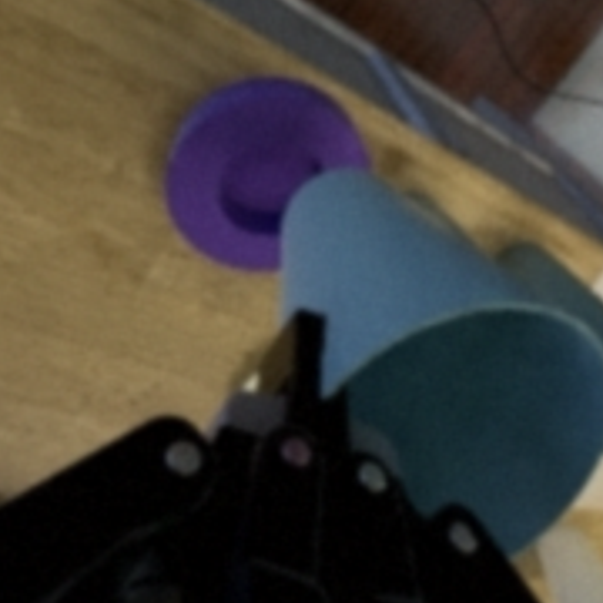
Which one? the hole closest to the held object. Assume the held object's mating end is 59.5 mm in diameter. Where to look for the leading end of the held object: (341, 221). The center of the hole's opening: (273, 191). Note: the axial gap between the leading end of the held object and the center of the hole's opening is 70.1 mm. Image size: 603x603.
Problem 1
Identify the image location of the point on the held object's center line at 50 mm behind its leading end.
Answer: (372, 283)
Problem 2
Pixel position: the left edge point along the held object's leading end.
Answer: (283, 235)
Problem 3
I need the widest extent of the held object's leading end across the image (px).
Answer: 118 px
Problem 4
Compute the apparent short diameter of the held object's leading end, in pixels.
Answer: 101 px
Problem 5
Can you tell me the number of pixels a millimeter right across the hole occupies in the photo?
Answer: 1.8
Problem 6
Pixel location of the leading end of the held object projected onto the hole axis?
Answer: (280, 272)
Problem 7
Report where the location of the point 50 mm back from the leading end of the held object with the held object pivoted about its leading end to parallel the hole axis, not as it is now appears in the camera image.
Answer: (362, 300)
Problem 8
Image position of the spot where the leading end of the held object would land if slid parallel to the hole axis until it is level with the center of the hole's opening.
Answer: (322, 149)
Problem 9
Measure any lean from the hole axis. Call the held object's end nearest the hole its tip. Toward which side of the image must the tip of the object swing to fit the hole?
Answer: Right
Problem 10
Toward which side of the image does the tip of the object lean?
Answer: Left
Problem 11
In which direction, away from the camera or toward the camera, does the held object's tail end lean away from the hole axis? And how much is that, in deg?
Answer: toward, 7.0°
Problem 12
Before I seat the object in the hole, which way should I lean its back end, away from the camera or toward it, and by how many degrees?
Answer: Away from the camera, by 7.0 degrees.
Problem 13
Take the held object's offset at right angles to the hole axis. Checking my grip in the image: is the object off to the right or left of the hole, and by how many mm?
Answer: Right, 30 mm
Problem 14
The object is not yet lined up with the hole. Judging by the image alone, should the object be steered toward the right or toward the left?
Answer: Toward the left
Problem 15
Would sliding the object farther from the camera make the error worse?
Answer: No
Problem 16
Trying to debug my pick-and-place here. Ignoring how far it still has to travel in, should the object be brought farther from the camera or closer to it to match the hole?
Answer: Farther
